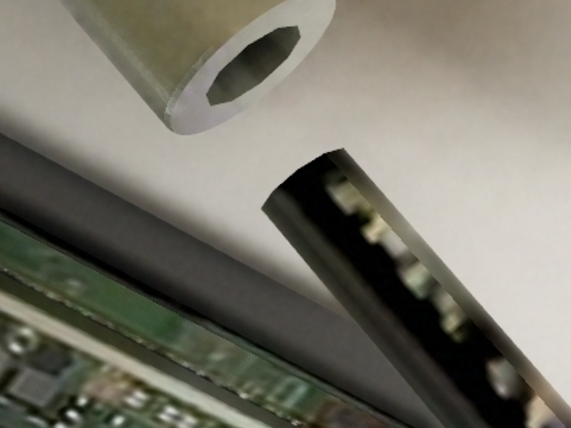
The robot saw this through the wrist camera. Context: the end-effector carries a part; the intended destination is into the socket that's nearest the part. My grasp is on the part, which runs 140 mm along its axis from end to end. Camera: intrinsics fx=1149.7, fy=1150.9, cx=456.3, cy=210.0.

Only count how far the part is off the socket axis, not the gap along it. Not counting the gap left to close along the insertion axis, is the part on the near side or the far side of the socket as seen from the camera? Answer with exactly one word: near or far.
far

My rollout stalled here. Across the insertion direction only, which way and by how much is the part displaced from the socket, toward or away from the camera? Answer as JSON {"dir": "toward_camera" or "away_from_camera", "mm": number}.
{"dir": "away_from_camera", "mm": 2.5}

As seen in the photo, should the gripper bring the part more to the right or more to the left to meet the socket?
It should bring it more to the right.
